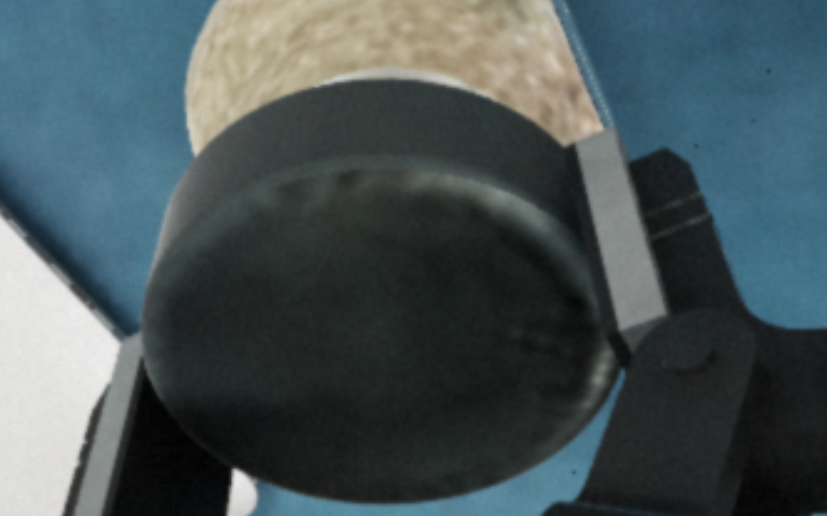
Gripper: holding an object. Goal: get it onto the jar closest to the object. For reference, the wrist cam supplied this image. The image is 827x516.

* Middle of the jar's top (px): (397, 237)
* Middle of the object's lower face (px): (385, 272)
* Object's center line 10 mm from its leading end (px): (385, 319)
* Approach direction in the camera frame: [0.12, -0.43, 0.90]
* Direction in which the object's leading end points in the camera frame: [-0.01, -0.69, 0.72]
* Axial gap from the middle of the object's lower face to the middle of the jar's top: 13.5 mm
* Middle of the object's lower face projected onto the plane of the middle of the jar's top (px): (396, 239)

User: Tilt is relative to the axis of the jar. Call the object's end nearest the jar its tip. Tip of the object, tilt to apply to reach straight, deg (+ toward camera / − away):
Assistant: -15°

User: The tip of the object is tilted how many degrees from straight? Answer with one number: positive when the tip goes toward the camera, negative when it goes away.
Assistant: +15°

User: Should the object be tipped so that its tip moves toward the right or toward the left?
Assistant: Its tip should move toward the right.

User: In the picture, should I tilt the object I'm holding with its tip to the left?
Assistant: No
